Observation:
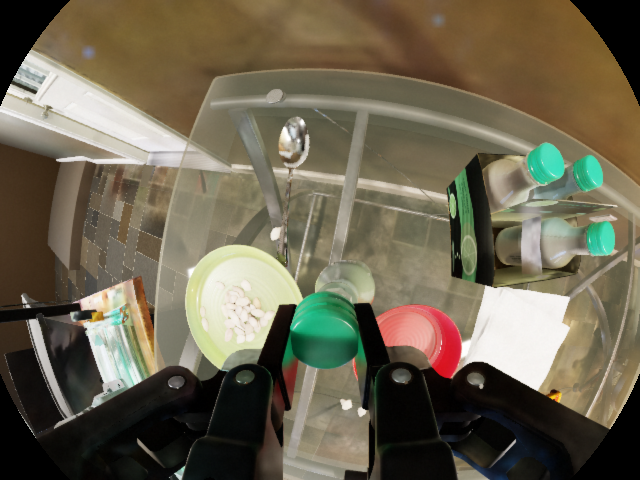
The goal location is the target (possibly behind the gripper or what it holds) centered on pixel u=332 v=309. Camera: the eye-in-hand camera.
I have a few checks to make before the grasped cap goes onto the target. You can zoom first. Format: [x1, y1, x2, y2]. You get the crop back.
[300, 270, 410, 380]
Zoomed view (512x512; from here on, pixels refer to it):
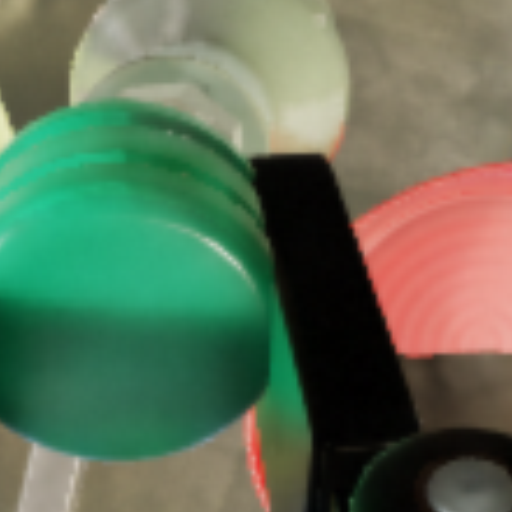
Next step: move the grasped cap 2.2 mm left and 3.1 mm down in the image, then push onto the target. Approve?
No. Tilt the grasped cap's back end 8.6 degrees left and 14.0 degrees up in the image, pivoting on its leading end. Then make that move, and slide it straight on.
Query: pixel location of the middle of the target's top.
[151, 182]
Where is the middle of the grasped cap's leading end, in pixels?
[120, 232]
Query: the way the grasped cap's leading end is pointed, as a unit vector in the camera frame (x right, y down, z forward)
[0.04, -0.18, 0.98]
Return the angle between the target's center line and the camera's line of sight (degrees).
15.5
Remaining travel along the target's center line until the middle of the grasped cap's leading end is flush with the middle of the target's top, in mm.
32.7 mm
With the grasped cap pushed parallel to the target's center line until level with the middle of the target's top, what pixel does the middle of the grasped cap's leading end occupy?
[171, 156]
